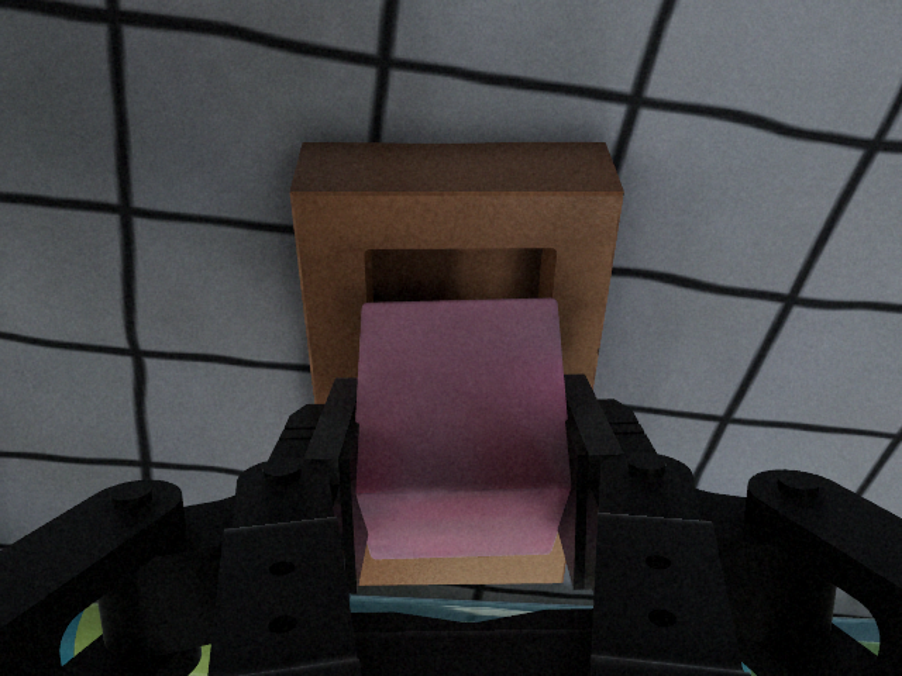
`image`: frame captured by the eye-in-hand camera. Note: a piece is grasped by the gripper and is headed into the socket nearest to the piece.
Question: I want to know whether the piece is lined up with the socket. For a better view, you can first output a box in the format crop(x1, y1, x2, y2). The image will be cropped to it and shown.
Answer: crop(250, 140, 720, 610)
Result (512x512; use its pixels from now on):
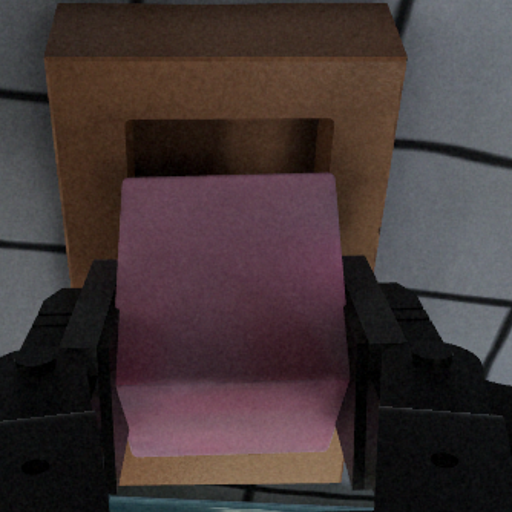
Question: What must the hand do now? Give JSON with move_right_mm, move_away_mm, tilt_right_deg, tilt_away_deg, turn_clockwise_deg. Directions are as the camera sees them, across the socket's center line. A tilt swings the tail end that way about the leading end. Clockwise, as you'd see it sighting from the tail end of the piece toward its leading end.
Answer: {"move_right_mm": 0.0, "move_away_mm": 1.7, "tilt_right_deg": 1, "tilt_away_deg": -21, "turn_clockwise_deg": 2}
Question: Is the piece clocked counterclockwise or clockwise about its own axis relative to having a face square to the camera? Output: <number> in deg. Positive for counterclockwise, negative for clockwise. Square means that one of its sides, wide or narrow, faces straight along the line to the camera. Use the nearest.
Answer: 0
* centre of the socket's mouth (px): [227, 206]
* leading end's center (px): [228, 228]
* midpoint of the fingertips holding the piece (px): [230, 325]
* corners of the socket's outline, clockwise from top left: [123, 118], [335, 118], [317, 282], [133, 283]
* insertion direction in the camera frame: [-0.02, -0.62, 0.79]
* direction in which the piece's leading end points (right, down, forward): [-0.02, -0.86, 0.51]
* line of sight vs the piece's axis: 60 deg
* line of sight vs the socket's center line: 38 deg
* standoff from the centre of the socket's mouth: 8 mm
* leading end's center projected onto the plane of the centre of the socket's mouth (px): [227, 198]
